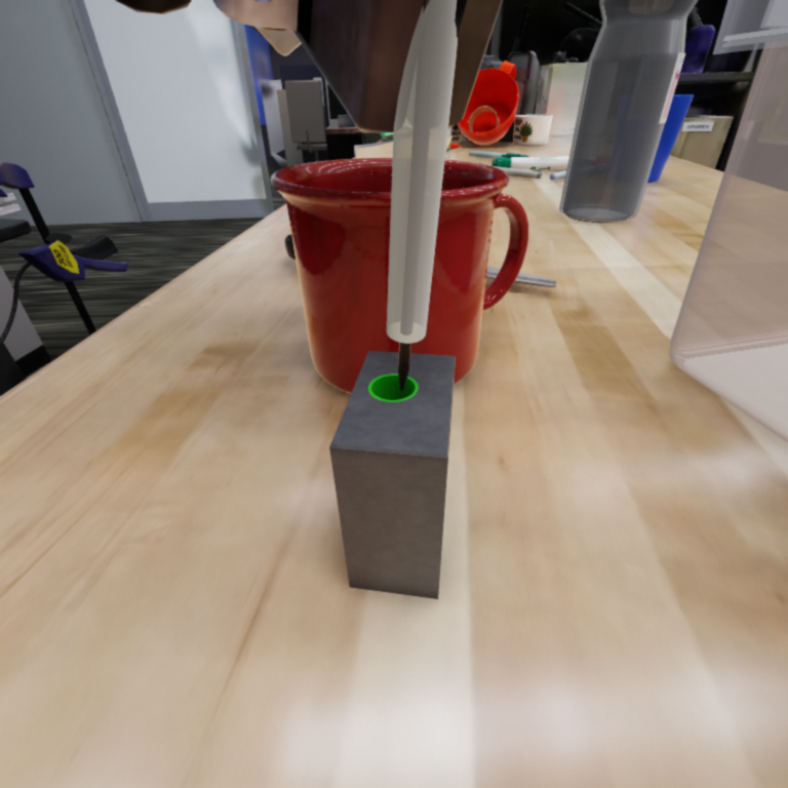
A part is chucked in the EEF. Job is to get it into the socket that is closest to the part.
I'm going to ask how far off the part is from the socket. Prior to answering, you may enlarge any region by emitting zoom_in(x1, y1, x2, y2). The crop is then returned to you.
zoom_in(310, 250, 500, 440)
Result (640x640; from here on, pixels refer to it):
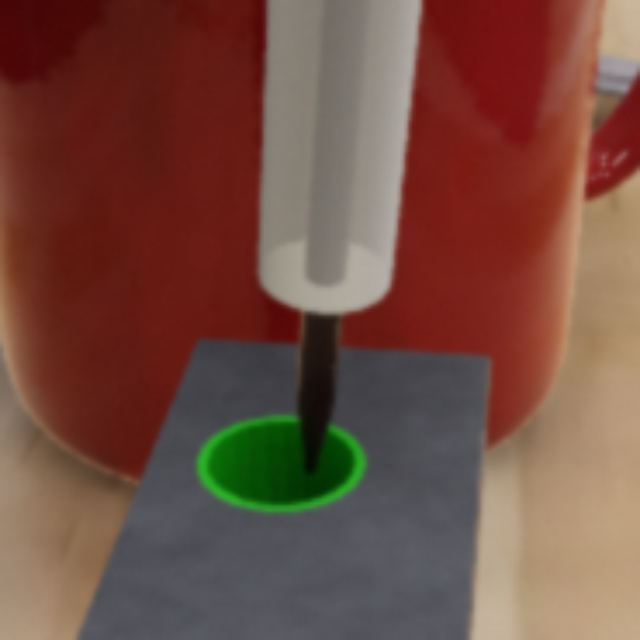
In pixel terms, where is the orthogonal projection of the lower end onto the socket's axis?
(281, 459)
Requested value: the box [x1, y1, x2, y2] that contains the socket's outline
[207, 421, 355, 505]
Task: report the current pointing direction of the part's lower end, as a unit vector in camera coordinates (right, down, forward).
[-0.05, 0.74, 0.67]
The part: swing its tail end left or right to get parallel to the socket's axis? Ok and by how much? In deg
Left, 4°
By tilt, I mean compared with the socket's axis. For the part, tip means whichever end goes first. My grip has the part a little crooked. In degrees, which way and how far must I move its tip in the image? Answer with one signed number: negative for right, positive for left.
-4°
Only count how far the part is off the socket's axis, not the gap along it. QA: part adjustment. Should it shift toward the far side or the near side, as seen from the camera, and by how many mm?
Far side, 1 mm
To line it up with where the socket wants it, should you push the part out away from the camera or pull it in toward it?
Push out
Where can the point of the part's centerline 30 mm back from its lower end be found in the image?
(341, 61)
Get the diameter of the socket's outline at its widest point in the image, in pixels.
149 px
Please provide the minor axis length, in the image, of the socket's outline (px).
83 px
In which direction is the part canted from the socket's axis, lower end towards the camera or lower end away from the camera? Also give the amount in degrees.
Away, 7°
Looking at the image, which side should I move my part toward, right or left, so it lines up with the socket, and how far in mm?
Left, 2 mm
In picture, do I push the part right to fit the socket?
No
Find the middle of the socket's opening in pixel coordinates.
(281, 461)
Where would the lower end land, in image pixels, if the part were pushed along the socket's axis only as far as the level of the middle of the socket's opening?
(310, 473)
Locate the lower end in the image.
(310, 470)
